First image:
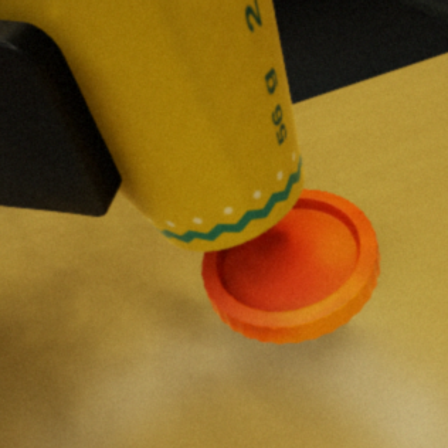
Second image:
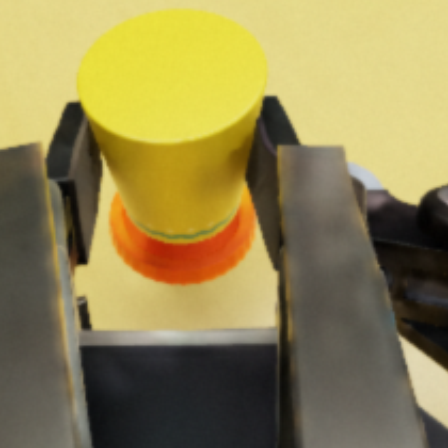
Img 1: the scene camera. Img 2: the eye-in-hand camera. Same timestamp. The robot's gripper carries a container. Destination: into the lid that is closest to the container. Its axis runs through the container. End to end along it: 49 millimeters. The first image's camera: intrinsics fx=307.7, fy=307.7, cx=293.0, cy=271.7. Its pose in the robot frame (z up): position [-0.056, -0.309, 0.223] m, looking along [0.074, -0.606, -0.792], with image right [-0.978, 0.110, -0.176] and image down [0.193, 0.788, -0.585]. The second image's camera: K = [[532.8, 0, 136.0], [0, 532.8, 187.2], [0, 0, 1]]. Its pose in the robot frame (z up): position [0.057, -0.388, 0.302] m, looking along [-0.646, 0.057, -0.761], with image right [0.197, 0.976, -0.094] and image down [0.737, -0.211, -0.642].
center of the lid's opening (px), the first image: [285, 246]
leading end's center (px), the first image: [231, 195]
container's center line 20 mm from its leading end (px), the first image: [184, 106]
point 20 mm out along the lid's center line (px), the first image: [267, 187]
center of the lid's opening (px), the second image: [181, 208]
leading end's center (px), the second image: [181, 192]
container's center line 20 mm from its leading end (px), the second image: [177, 150]
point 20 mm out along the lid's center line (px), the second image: [179, 168]
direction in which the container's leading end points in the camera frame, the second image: [0.12, 0.56, 0.82]
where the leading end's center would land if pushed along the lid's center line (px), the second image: [183, 230]
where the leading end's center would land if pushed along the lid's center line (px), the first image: [254, 249]
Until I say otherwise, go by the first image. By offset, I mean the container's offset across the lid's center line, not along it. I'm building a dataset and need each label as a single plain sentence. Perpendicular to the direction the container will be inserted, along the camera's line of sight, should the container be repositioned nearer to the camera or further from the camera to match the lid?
It should be repositioned nearer to the camera.
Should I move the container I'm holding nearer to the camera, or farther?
I should move it nearer.
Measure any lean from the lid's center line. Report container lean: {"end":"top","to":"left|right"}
{"end":"top","to":"left"}
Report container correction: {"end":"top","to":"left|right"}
{"end":"top","to":"right"}
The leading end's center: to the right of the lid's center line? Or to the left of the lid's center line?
left
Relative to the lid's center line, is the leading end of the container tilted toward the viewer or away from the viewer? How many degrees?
4° toward
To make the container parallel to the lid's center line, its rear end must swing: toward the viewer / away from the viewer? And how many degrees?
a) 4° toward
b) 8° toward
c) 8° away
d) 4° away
a
